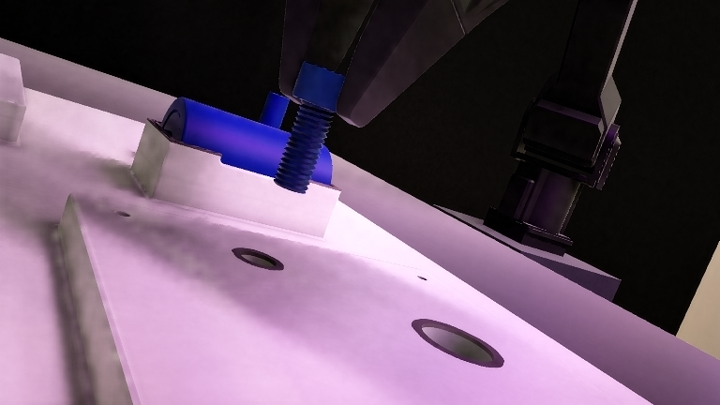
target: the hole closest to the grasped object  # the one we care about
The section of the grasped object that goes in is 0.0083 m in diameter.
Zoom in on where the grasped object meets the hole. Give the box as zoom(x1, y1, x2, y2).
zoom(110, 30, 430, 350)
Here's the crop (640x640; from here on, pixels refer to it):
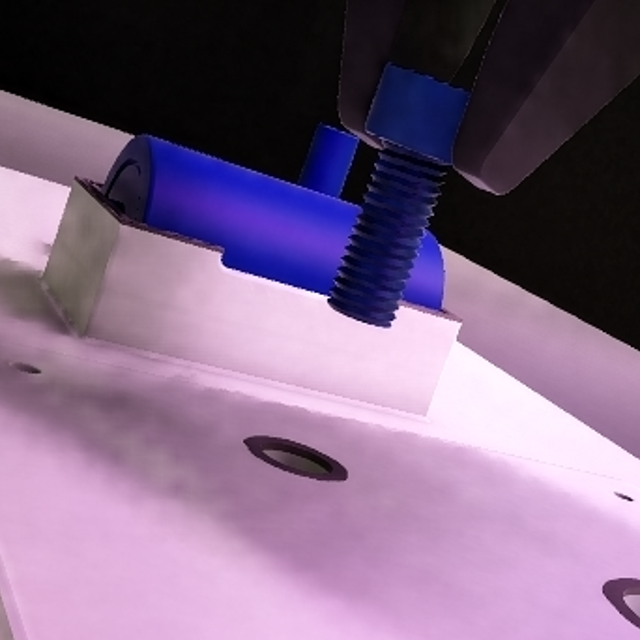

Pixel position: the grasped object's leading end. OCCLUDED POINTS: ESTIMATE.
x=359, y=315

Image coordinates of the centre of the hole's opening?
x=297, y=458

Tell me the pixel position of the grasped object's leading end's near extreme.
x=357, y=321

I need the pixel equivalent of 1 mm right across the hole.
8.7

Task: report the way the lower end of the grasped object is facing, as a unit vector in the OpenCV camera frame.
[-0.35, 0.92, 0.16]

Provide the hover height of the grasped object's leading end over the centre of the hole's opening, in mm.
18

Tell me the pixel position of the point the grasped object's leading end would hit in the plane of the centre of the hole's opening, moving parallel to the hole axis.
x=308, y=456

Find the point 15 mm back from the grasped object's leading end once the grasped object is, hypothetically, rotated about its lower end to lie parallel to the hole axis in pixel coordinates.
x=403, y=193

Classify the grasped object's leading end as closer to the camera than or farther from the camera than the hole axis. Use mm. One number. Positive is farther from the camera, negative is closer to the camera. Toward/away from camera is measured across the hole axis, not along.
2

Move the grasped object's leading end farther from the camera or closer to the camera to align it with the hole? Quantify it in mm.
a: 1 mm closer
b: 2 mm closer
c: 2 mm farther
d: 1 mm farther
b

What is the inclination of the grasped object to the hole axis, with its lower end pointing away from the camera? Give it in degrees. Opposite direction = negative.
2

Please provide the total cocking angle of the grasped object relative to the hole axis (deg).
2
